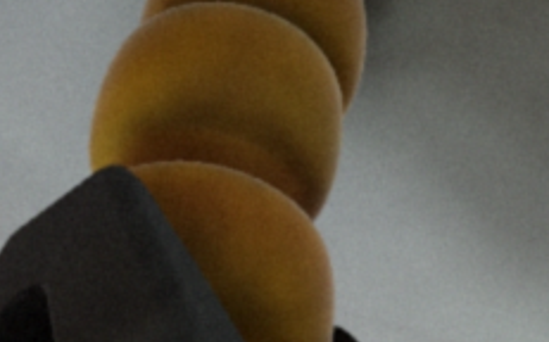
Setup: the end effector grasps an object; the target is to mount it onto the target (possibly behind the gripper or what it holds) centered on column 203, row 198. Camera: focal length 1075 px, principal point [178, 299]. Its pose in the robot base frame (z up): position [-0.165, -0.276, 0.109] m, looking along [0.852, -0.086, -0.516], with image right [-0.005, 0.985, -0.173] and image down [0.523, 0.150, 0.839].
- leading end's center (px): [200, 239]
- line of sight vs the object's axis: 52°
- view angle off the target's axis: 53°
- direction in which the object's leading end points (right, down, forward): [0.18, -0.80, 0.57]
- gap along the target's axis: 9.2 mm
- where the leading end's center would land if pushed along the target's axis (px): [214, 169]
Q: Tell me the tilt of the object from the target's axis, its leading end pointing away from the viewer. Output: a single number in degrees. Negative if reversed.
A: +4
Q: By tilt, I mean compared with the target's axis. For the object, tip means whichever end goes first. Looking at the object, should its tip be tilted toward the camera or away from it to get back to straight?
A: toward
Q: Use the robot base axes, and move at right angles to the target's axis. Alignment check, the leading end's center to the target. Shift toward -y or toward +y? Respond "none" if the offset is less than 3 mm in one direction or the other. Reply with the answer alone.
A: none
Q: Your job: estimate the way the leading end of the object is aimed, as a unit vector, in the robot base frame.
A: [0.07, 0.01, -1.00]
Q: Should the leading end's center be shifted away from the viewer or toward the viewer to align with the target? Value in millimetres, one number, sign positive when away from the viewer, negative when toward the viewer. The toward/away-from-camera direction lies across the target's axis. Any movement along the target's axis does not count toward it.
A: +5.4
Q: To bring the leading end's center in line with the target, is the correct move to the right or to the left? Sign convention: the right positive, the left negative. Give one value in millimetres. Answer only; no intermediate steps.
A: -0.6
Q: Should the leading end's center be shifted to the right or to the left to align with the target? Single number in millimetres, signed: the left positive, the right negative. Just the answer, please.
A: +0.6
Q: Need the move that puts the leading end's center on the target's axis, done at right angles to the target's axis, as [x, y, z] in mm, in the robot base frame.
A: [5.4, -1.1, 0.0]
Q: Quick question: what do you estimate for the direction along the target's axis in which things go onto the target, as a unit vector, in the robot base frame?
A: [0.00, 0.00, -1.00]
